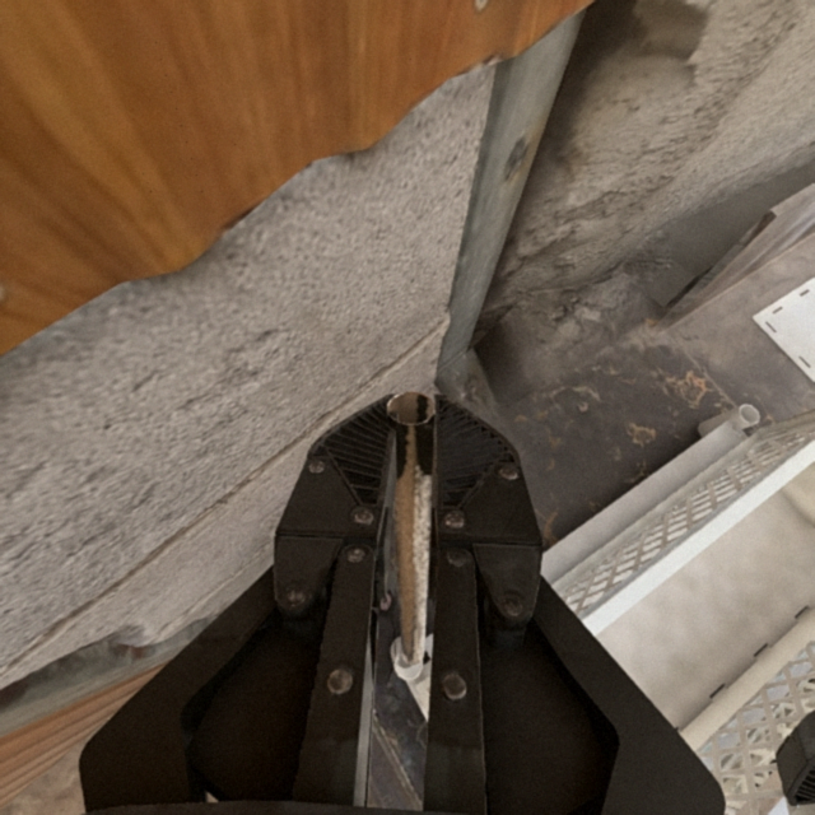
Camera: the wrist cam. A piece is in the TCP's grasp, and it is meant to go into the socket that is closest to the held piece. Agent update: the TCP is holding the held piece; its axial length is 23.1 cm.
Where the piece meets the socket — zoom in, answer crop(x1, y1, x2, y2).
crop(370, 590, 500, 720)
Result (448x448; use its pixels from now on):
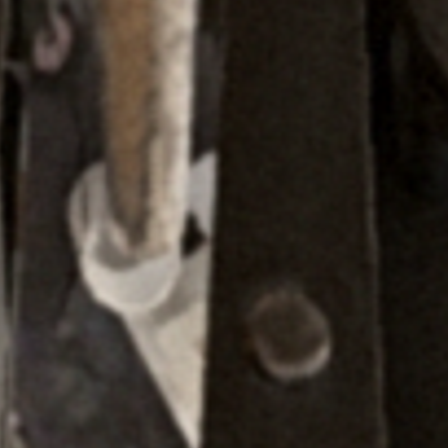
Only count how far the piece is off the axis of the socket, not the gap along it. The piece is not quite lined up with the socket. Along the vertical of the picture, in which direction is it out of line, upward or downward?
Upward
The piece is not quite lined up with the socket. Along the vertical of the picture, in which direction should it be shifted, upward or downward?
Downward
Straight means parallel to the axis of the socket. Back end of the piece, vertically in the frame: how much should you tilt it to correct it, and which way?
26°, down
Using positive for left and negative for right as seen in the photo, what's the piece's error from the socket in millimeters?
-2.2 mm
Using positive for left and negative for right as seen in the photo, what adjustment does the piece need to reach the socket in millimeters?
+2.2 mm
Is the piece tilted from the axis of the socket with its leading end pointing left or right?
Right
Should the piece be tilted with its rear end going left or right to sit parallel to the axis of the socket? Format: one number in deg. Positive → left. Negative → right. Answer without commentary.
-5
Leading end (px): (146, 216)
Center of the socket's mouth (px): (131, 255)
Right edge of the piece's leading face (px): (184, 214)
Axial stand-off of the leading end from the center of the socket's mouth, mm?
Can't tell exactly when looking along the axis: about 0 to 19 mm. A side view would settle it.
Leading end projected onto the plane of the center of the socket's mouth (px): (141, 208)
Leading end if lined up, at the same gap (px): (135, 265)
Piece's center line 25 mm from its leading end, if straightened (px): (159, 241)
